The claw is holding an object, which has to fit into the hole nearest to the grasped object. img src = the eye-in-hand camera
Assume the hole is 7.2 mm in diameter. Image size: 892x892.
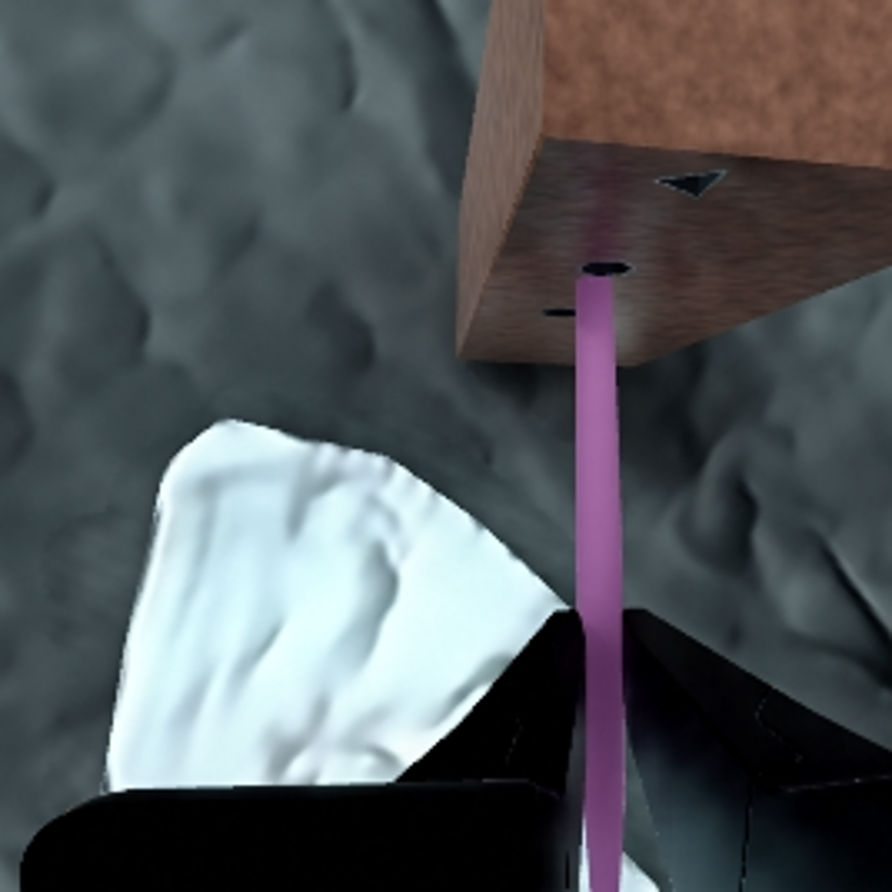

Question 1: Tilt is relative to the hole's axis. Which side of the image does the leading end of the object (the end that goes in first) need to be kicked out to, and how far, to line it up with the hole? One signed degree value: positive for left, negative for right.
-3°
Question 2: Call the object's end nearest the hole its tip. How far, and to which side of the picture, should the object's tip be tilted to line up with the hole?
3° to the right
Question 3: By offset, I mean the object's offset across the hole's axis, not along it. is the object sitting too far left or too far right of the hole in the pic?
too far left
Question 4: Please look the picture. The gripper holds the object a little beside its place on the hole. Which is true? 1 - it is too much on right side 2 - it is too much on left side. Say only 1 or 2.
2
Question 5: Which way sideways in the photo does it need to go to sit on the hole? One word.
right
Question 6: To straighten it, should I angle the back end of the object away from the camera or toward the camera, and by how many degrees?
Toward the camera, 4 degrees
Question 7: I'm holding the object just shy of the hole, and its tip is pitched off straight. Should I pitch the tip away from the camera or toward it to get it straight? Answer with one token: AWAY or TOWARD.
AWAY
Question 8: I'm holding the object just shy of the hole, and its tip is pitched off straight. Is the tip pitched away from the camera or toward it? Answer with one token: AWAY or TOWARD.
TOWARD
